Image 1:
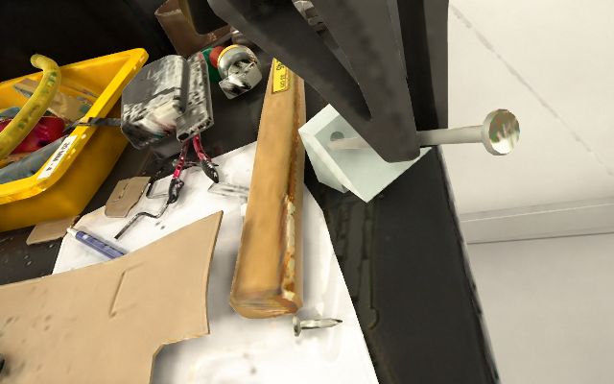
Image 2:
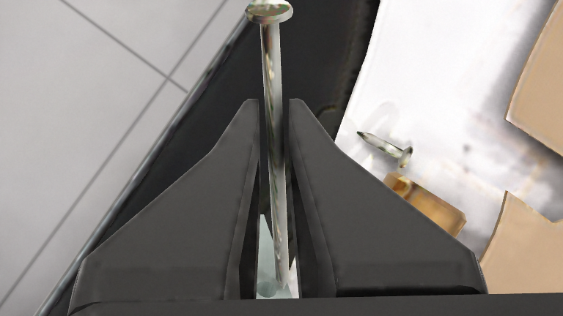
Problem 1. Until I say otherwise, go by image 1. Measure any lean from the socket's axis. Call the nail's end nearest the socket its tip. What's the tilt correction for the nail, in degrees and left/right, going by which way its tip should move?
12.5° right
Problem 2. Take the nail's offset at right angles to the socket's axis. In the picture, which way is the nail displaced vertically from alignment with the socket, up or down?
Down
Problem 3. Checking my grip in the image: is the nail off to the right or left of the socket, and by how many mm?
Left, 4.0 mm
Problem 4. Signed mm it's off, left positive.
4.0 mm
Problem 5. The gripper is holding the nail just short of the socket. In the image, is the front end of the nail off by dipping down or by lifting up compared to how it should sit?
down
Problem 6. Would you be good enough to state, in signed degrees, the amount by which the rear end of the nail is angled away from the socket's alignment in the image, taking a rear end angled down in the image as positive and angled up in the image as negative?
-6.5°
